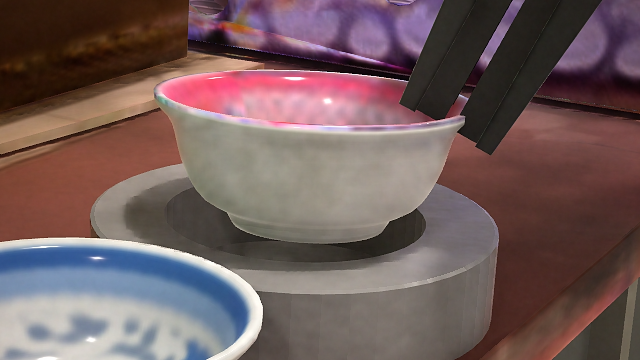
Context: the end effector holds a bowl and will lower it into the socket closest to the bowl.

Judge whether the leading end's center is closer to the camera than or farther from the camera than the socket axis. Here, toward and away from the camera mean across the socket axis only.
closer

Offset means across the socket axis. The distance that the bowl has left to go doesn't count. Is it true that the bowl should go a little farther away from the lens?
Yes

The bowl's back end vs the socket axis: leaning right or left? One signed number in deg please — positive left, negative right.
0

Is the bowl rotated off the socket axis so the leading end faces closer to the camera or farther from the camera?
closer

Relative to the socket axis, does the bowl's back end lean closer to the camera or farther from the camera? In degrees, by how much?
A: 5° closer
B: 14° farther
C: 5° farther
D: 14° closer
C

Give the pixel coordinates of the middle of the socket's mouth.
(295, 215)

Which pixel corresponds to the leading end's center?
(307, 223)

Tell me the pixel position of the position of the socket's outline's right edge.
(426, 222)

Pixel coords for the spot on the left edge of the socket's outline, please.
(164, 208)

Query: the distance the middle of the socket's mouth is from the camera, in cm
44.7 cm

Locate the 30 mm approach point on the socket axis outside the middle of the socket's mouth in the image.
(300, 113)

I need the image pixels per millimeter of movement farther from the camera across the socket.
1.2

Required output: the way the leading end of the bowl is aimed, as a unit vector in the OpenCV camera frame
[-0.05, 0.97, 0.22]

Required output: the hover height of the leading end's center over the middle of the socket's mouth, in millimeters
2.8

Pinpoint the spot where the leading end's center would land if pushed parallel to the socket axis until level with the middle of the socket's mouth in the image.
(307, 233)

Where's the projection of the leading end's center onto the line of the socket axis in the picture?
(295, 206)
